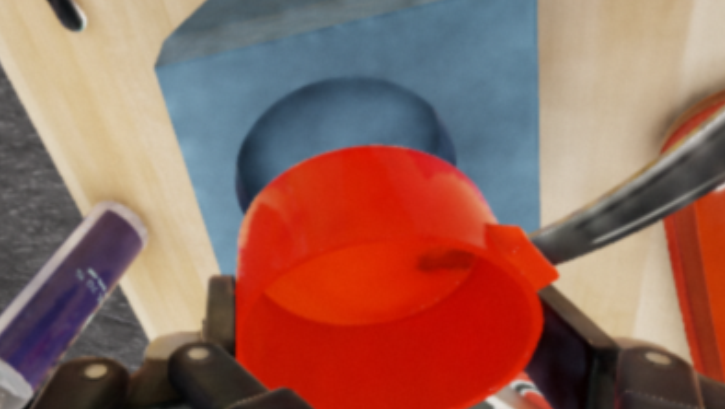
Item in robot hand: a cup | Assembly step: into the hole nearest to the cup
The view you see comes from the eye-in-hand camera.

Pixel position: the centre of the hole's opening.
(344, 179)
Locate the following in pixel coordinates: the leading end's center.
(360, 242)
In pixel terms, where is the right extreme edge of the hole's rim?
(455, 150)
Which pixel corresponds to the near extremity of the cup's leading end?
(333, 147)
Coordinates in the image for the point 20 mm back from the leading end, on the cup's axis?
(371, 296)
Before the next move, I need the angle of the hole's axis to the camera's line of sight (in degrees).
32
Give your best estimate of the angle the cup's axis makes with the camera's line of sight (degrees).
45
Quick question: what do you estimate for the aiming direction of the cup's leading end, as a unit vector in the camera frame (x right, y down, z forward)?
[0.04, -0.59, 0.81]
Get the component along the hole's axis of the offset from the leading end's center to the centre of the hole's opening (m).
0.037
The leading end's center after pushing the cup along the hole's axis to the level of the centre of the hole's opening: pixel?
(342, 177)
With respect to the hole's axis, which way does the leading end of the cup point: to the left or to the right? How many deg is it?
3 degrees right
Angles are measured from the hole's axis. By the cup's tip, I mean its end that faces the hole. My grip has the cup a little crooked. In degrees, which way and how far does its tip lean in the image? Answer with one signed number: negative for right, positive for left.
-3°
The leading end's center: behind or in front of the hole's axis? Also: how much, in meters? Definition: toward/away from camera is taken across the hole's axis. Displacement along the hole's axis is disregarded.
0.001 m in front
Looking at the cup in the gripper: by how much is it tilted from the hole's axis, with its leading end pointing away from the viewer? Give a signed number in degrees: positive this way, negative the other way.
-7
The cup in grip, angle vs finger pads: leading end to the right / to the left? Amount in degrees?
0 degrees
